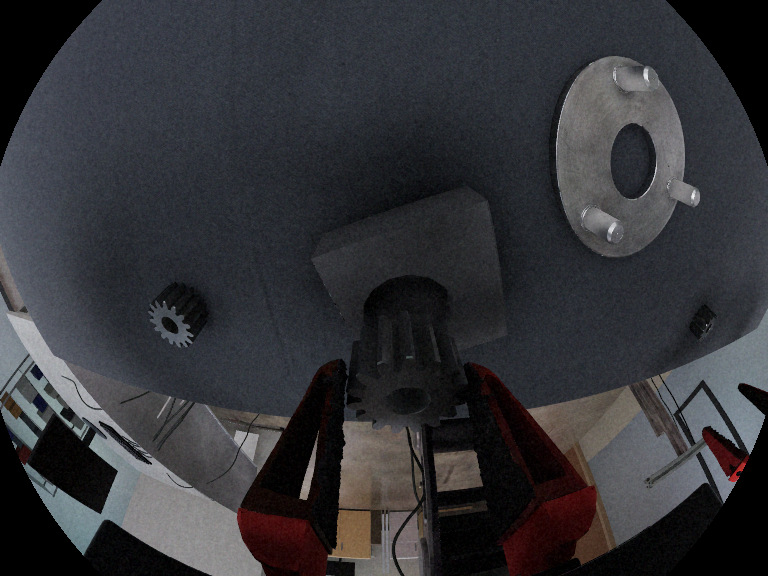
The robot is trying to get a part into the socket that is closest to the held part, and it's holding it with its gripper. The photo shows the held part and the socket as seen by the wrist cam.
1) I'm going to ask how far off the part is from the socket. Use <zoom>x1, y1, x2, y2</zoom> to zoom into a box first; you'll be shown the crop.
<zoom>280, 180, 530, 430</zoom>
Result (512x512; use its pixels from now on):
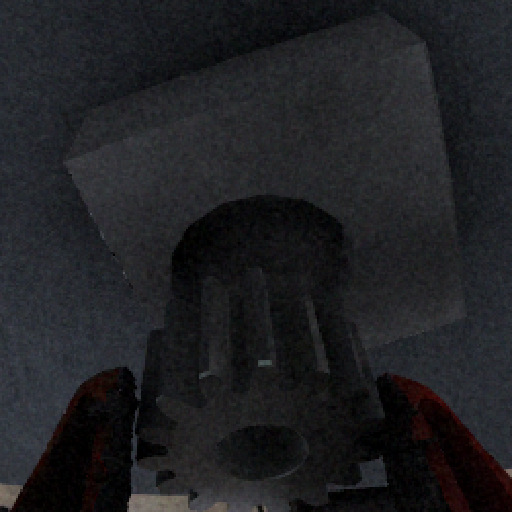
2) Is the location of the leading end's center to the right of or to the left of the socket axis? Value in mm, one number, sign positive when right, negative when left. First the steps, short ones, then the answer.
Leading end at [253, 355], socket at [263, 276]
Gap along the axis ≈ 30.5 mm
Pushed straight in, it lands at [245, 265]
Its miss has a component of 16.9 px left
Scale that way ≈ 4.11 px/mm
Offset = 16.9 / 4.11 = 4.1 mm
Final answer: -4.1
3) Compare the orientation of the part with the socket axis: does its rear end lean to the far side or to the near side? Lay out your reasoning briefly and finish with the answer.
Leading end at [253, 355]
20 mm back along its center line: [259, 431]
If it were straight, that would be at [260, 436]
The difference has a component of 4.2 px to the near side
At about 3.35 px/mm, that's 4.2 / 3.35 = 1.3 mm
Its rear end leans asin(1.3 / 20) = 4° that way, so its leading end points to the far side
Final answer: near side
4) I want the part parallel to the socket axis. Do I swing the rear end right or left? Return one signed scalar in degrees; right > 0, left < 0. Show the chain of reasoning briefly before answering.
Leading end at [253, 355]
20 mm back along its center line: [259, 431]
If it were straight, that would be at [260, 436]
The difference has a component of 0.1 px right
At about 5.78 px/mm, that's 0.1 / 5.78 = 0.0 mm
Its rear end leans asin(0.0 / 20) = 0° that way
Final answer: 0
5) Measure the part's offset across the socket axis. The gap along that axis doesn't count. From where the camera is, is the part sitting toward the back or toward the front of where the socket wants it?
front
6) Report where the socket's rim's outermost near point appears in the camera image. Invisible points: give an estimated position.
[255, 194]
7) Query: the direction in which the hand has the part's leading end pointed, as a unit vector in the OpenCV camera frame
[0.00, -0.47, 0.88]
